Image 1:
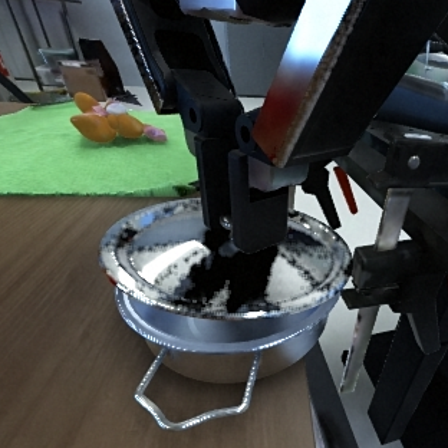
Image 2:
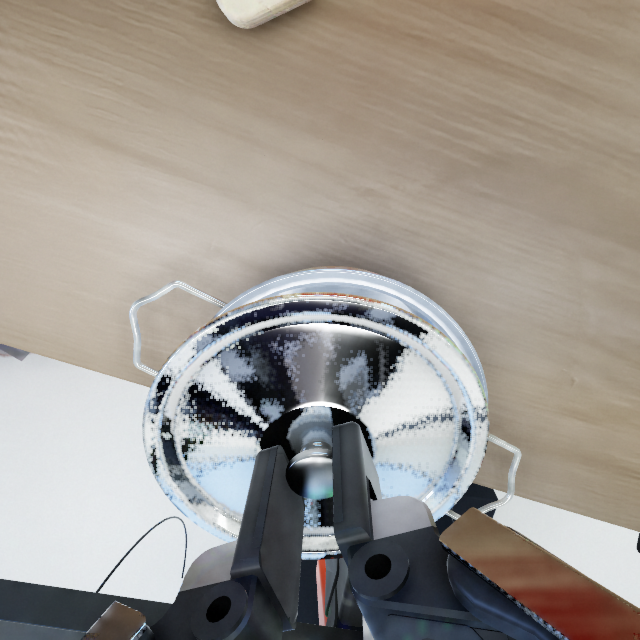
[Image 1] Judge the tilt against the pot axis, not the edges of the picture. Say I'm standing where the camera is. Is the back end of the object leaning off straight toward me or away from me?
Away
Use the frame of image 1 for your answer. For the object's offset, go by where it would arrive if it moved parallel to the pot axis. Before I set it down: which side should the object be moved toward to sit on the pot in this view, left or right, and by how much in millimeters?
Left, 1 millimeter
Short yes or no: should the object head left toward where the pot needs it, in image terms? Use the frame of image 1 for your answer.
Yes
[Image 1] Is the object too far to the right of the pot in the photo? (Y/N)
Y
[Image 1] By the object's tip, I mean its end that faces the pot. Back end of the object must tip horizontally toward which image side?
Left
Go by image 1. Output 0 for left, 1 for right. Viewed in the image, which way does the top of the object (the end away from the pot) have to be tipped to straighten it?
0
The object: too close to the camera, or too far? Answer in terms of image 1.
Too close
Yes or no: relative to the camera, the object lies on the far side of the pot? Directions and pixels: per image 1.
No
